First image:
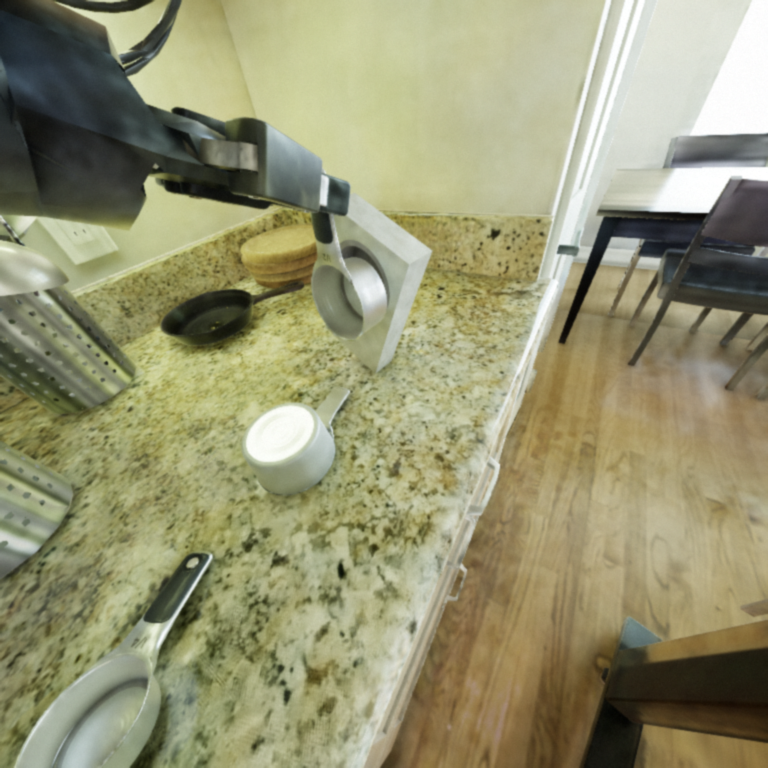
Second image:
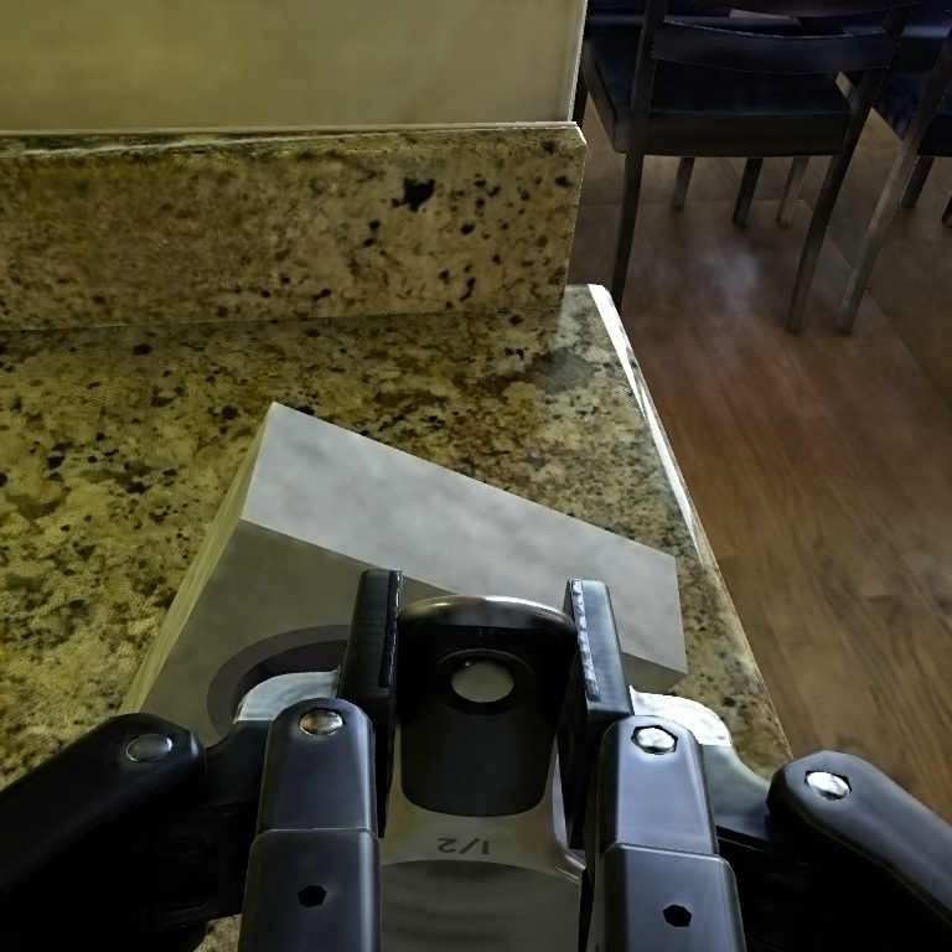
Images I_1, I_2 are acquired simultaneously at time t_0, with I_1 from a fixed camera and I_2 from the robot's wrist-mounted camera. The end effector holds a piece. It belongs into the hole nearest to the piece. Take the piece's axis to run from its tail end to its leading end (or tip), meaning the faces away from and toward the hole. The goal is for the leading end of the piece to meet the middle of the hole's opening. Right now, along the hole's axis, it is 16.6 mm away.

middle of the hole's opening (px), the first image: (360, 281)
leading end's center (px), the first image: (363, 292)
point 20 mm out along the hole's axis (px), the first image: (346, 289)
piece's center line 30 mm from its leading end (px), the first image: (340, 302)
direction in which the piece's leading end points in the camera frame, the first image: [0.68, -0.50, 0.54]
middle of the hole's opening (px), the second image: (380, 725)
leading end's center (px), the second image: (465, 795)
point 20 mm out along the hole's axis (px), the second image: (370, 804)
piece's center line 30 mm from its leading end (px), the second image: (459, 926)
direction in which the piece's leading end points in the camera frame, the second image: [0.03, -0.65, 0.76]
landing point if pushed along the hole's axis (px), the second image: (469, 730)
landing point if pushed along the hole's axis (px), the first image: (374, 285)
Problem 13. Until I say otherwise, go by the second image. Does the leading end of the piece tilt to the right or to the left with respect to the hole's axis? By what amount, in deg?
left, 1°
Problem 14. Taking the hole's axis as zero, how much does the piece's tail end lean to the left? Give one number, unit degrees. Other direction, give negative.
-1
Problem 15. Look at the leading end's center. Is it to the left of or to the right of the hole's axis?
right
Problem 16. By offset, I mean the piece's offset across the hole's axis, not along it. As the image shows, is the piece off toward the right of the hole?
Yes
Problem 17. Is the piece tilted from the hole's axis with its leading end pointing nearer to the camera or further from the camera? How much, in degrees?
further, 5°
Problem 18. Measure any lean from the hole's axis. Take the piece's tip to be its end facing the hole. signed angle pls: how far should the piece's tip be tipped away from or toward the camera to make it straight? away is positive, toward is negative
-5°
